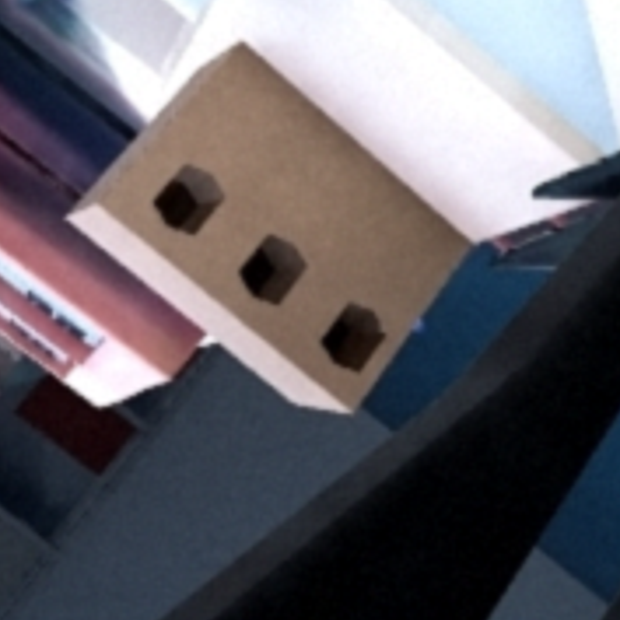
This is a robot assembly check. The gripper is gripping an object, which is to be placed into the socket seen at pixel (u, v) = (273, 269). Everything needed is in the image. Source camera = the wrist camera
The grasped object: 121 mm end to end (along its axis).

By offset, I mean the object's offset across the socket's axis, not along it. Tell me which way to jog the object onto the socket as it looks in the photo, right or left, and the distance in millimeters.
Right, 17.6 millimeters

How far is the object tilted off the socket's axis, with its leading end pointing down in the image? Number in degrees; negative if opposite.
+3

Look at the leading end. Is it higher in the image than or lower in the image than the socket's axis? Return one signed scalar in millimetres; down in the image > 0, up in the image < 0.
+0.7
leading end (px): (514, 227)

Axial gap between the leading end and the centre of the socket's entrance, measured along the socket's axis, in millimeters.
Unclear from this far: probably 129 to 159 mm. A closer look would settle it.
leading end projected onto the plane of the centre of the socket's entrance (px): (186, 271)
